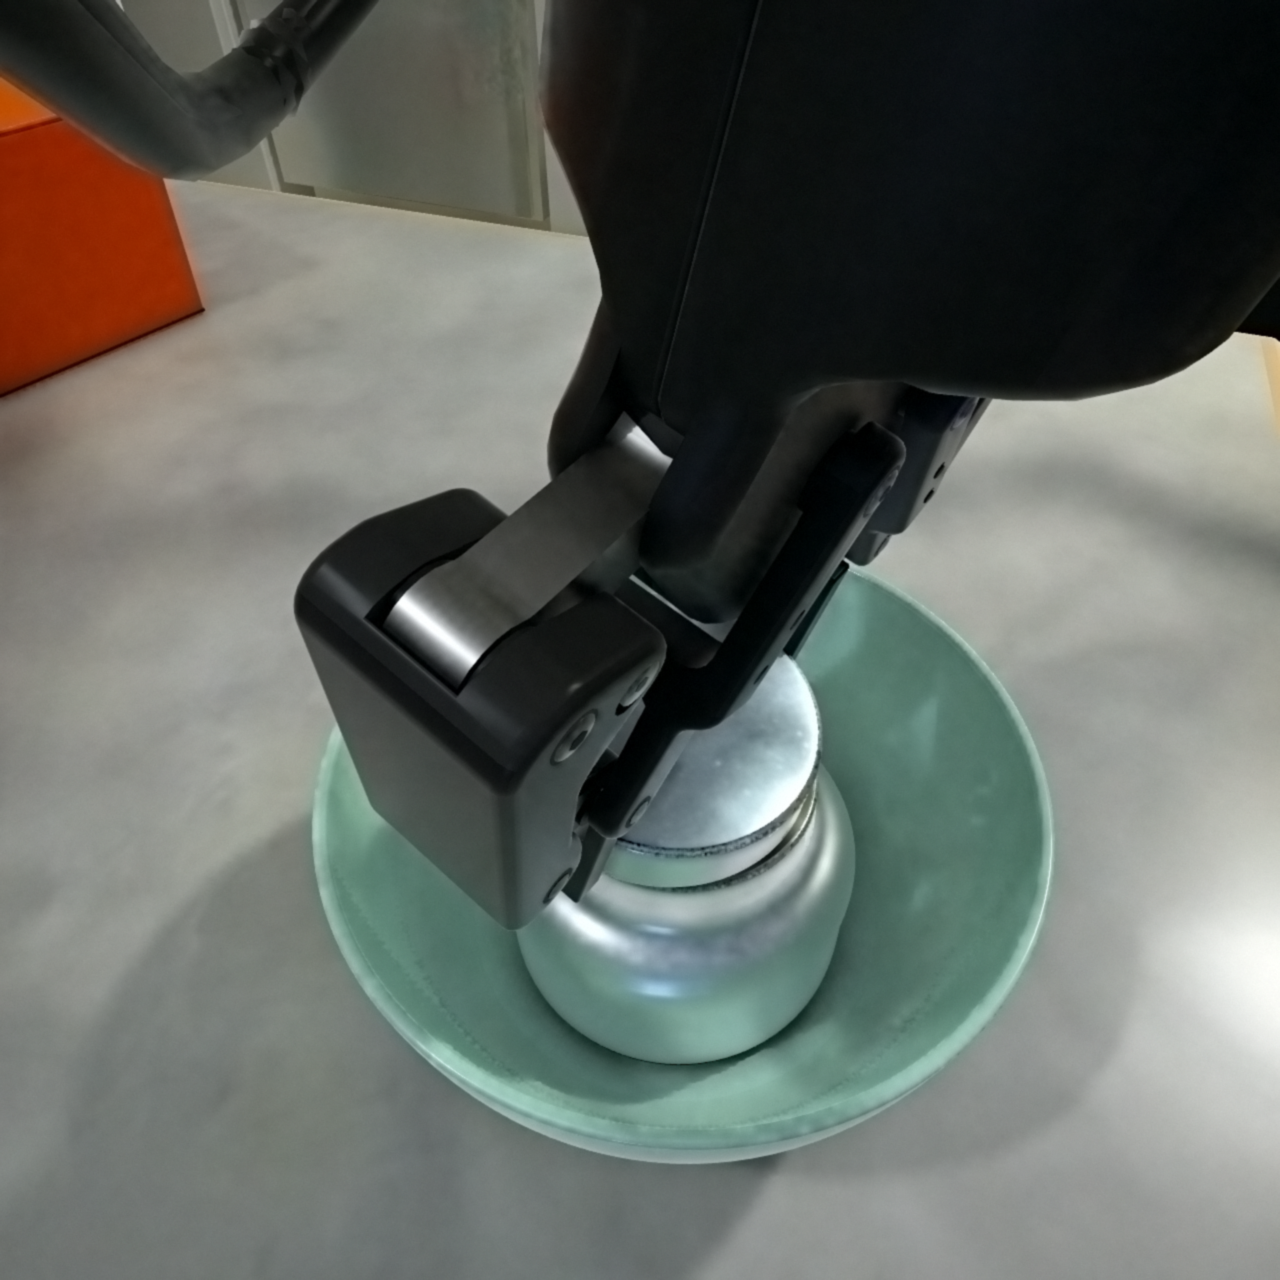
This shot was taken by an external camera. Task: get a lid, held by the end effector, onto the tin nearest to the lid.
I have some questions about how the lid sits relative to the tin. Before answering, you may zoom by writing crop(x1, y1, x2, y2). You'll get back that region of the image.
crop(400, 440, 980, 1020)
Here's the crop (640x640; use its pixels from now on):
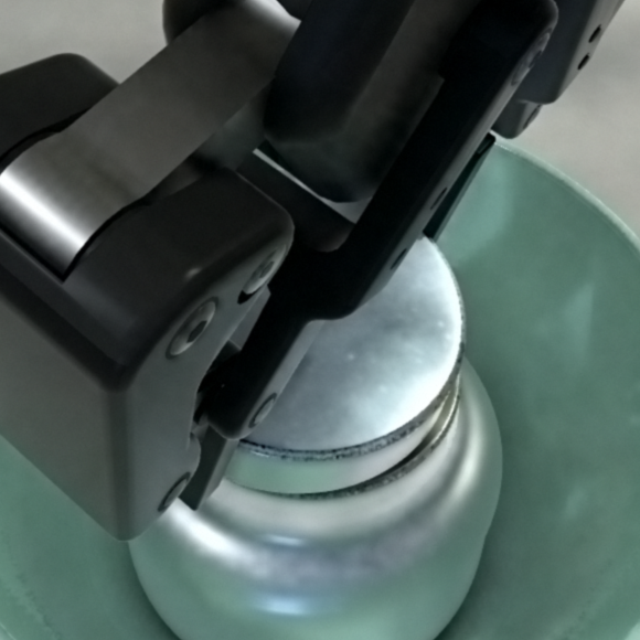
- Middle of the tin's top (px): (309,361)
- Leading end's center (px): (286,336)
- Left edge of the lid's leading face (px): (118,319)
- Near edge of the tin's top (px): (307,499)
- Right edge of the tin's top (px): (463,366)
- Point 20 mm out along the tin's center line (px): (312,294)
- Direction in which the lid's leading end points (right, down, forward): [-0.12, 0.62, 0.77]
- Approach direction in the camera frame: [0.01, 0.69, 0.72]
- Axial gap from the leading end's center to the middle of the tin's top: 5.5 mm
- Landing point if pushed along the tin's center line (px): (285,354)

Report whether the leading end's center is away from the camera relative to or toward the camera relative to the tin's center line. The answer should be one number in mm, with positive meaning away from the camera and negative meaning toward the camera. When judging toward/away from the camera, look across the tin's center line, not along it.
+1.5

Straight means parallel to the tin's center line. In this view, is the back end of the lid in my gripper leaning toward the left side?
No

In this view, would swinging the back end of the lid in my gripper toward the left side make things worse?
No

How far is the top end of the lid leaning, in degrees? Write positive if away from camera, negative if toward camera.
-5°
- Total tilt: 9°
